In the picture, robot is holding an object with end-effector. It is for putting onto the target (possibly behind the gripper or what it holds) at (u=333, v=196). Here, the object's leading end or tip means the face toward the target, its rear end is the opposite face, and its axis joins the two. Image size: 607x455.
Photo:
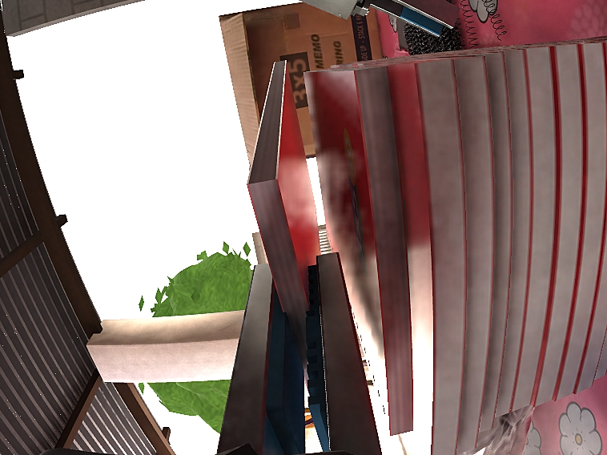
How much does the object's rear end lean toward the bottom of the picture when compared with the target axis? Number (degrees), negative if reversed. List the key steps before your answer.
Leading end at (306, 201)
10 mm back along its center line: (278, 206)
If it were straight, that would be at (278, 205)
The difference has a component of 0.4 px toward the bottom of the picture
At about 2.81 px/mm, that's 0.4 / 2.81 = 0.1 mm
Its rear end leans asin(0.1 / 10) = 1° that way, so its leading end points toward the top of the picture
Answer: 1

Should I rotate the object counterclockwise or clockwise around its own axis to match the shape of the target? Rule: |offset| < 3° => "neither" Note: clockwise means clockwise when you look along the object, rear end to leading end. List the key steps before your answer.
Across its leading end, its midline runs from (283, 92) to (324, 286)
Matched to the target, that would run from (284, 89) to (325, 297)
So it's rolled about 11° clockwise
Answer: Counterclockwise

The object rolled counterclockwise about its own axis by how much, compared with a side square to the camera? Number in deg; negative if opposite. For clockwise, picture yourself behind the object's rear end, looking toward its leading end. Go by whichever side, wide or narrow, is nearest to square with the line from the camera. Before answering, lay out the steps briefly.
Across its leading end, its midline runs from (283, 92) to (324, 286)
Square to the camera, that would run from (287, 92) to (326, 310)
So it's rolled about 28° clockwise
Answer: -28

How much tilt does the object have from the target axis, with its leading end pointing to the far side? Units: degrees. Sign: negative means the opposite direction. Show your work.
If it were straight, the object would be seen about 89° from end-on
It's seen about 93° from end-on
Its rear end leans 93 - 89 = 4° to the far side, so its leading end points to the near side
Answer: -4

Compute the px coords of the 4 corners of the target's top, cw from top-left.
(302, 71), (353, 68), (389, 438), (326, 236)

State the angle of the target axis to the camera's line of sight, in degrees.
85

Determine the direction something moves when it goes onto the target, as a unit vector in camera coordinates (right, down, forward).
[0.99, -0.16, 0.03]

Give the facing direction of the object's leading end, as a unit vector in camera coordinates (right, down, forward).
[0.98, -0.18, -0.05]

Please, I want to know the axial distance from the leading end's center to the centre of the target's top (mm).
8.5

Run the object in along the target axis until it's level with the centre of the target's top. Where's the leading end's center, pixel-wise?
(330, 197)
